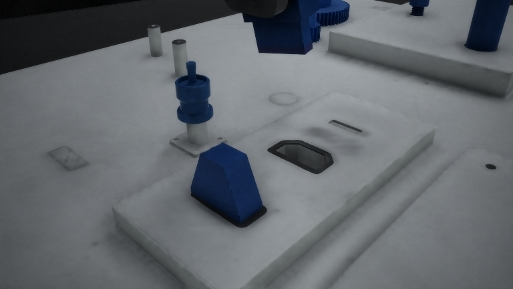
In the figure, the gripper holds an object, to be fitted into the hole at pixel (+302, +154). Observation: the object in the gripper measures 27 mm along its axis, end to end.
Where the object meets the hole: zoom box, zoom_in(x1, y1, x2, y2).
zoom_in(160, 0, 430, 270)
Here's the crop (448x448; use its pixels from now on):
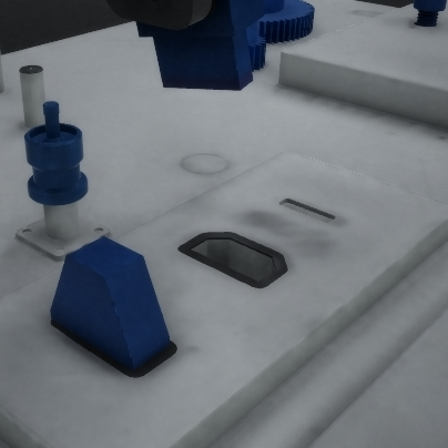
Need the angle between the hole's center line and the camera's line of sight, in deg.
58
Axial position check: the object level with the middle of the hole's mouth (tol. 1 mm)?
No
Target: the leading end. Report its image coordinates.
x=210, y=82
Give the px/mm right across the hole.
4.7
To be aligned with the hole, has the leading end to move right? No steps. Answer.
Yes
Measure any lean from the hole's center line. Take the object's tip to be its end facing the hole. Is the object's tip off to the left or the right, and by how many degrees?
The right, 11°
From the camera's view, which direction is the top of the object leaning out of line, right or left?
Left
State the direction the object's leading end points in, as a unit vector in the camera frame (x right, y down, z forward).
[0.20, 0.85, 0.49]
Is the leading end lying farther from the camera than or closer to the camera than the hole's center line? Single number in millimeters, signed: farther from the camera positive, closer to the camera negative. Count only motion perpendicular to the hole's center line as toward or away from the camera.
7.9
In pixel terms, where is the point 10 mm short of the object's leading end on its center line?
x=202, y=32
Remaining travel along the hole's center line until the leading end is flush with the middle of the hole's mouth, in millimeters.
35.2 mm
